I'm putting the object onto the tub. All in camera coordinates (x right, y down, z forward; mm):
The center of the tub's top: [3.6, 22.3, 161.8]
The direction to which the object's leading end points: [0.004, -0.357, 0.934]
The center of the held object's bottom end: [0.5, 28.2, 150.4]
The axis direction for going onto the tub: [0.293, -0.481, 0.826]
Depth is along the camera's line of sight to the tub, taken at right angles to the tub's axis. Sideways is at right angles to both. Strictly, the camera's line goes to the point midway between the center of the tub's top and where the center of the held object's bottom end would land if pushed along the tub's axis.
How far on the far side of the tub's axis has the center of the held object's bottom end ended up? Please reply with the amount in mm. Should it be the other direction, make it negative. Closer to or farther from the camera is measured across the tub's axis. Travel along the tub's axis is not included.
-0.8
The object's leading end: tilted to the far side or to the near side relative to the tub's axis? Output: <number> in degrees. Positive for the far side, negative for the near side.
14.5
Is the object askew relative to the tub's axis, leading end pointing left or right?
left
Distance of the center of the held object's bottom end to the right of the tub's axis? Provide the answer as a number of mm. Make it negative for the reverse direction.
0.5
